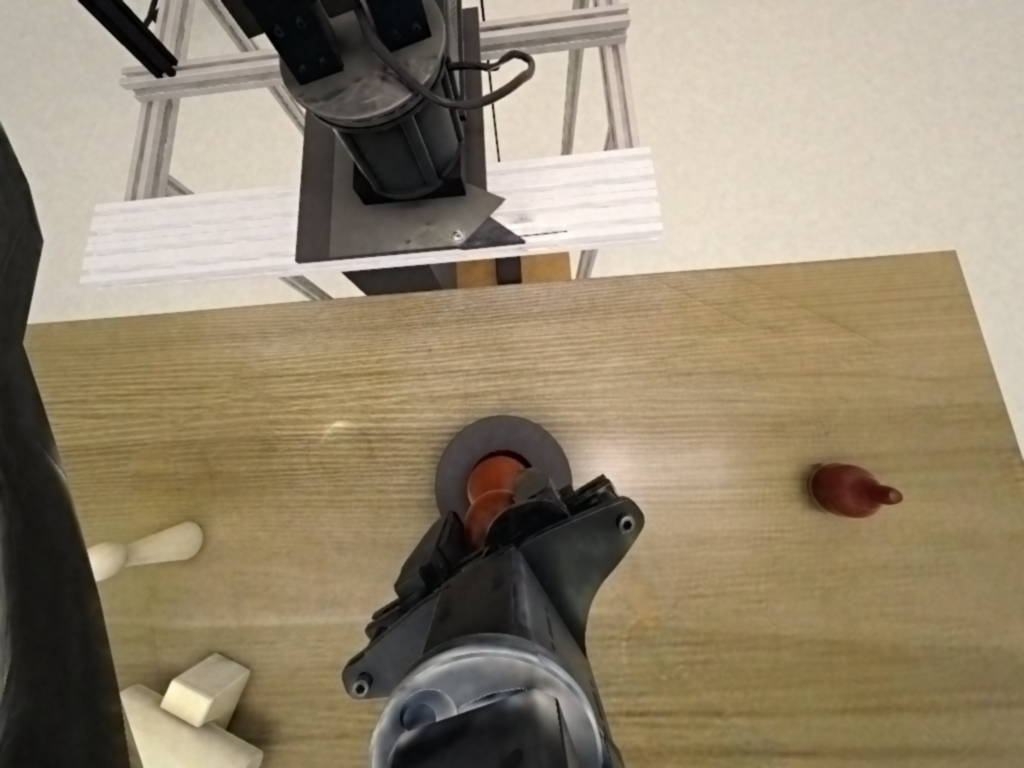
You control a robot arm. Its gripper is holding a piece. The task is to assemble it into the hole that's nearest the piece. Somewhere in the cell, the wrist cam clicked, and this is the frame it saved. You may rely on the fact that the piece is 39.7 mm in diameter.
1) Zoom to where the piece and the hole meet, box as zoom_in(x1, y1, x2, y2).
zoom_in(450, 430, 580, 560)
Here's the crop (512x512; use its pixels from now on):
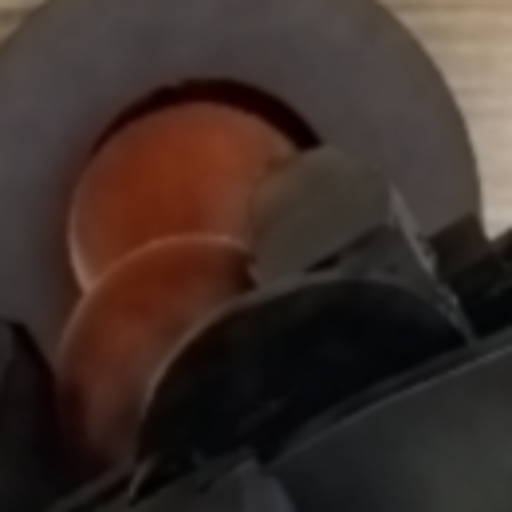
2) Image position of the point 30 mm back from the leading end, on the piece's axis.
(197, 298)
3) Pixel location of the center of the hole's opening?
(208, 213)
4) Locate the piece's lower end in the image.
(198, 229)
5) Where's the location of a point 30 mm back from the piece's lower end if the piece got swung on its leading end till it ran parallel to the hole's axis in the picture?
(175, 251)
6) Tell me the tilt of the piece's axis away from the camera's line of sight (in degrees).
17 deg
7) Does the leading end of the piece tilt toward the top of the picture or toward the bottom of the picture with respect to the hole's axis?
Up
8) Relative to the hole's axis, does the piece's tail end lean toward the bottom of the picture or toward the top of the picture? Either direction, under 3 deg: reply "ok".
Down
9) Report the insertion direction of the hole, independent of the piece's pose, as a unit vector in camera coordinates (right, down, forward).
[0.07, 0.19, 0.98]
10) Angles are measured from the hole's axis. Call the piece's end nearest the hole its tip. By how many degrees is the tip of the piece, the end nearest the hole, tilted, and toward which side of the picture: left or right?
6° to the left
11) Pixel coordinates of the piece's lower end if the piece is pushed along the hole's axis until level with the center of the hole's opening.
(202, 225)
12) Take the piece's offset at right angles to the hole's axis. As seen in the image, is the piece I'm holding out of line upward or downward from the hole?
downward
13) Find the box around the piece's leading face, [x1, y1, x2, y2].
[70, 101, 326, 356]
